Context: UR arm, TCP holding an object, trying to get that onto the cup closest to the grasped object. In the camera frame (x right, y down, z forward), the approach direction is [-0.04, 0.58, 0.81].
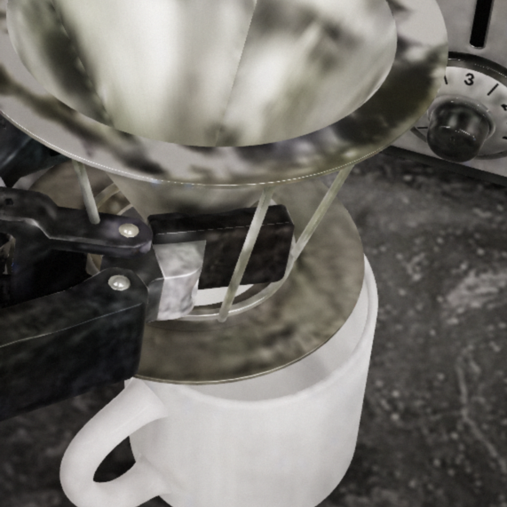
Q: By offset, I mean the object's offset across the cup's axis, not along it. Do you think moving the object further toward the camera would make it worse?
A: Yes
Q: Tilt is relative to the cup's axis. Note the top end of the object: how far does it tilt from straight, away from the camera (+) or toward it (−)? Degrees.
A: 10.9°
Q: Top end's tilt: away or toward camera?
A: away
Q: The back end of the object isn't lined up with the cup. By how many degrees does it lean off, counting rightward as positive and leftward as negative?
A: +3.7°
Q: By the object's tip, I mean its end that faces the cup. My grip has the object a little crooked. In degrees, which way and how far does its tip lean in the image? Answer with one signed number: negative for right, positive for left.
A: 3.7°
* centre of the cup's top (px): (247, 294)
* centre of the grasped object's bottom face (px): (186, 251)
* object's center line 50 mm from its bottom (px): (197, 114)
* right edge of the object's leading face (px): (364, 262)
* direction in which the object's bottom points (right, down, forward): [-0.10, 0.72, 0.69]
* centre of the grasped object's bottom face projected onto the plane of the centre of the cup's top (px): (187, 323)
